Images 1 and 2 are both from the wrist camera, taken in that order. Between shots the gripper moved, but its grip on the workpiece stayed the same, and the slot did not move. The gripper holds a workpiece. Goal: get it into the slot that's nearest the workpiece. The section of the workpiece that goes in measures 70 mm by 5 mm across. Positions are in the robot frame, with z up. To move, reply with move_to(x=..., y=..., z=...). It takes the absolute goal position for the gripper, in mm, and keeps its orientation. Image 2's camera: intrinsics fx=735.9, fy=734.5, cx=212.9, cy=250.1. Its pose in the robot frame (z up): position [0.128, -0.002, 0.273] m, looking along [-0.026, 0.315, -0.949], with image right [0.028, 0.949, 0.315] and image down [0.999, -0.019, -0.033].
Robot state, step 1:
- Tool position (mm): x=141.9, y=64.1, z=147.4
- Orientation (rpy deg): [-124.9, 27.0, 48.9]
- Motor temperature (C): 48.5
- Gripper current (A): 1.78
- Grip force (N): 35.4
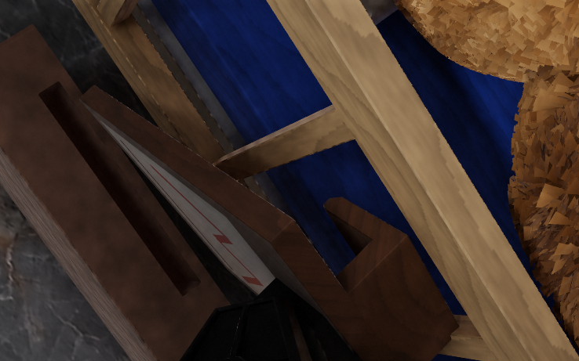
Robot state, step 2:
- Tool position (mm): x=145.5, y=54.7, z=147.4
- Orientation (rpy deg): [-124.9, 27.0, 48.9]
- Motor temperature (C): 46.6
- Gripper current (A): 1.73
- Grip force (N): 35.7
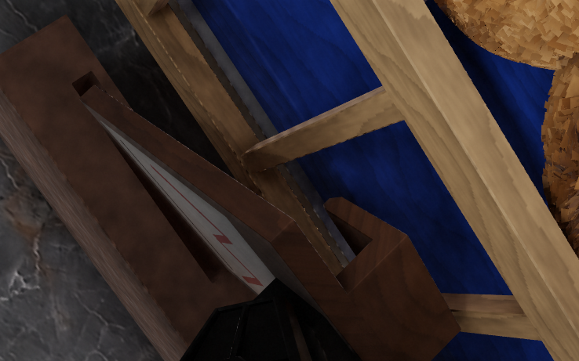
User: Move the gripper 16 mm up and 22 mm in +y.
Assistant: move_to(x=145.5, y=76.7, z=163.4)
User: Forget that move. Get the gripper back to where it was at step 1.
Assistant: move_to(x=141.9, y=64.1, z=147.4)
